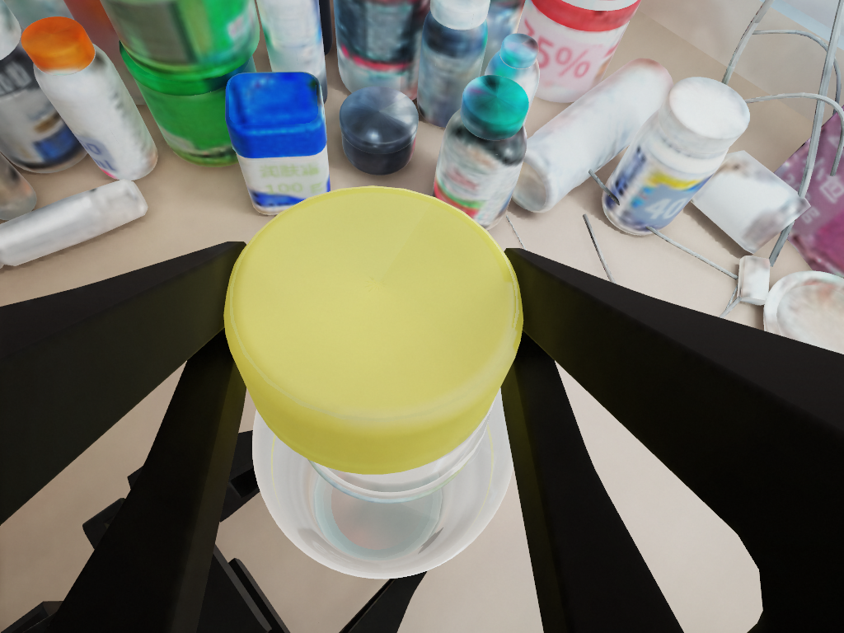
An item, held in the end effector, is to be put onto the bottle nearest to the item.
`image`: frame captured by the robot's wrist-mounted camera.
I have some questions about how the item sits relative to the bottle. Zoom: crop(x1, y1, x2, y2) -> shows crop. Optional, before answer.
crop(190, 100, 600, 510)
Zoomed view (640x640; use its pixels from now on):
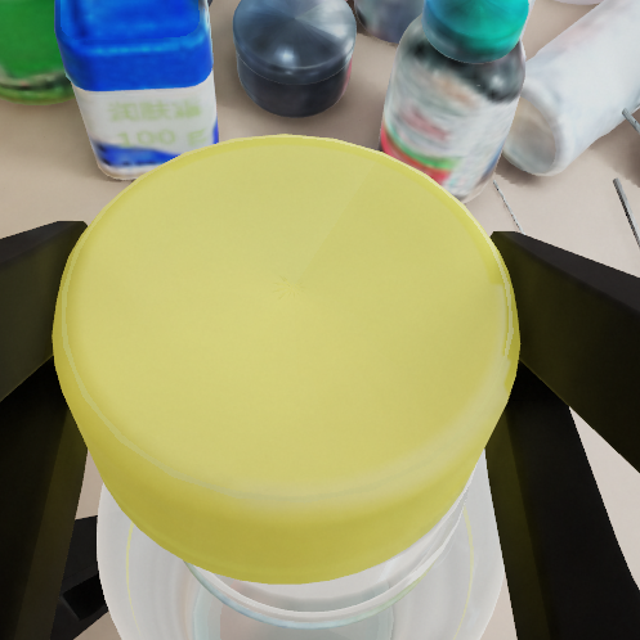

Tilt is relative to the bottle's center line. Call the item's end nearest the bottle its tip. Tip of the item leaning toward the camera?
Yes

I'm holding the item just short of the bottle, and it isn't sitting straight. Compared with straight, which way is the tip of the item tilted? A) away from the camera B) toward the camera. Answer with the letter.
B

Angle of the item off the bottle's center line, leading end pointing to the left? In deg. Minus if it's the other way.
+0.4

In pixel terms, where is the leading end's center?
[290, 390]

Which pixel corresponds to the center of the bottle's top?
[320, 405]

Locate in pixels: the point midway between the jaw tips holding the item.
[292, 280]

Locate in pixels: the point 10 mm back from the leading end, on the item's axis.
[291, 339]

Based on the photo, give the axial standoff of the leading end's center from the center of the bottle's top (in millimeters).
4.4 mm

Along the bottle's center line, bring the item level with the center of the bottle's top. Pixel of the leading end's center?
[290, 404]

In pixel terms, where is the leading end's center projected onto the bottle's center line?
[322, 391]

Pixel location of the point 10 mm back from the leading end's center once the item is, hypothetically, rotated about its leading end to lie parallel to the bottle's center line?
[290, 353]
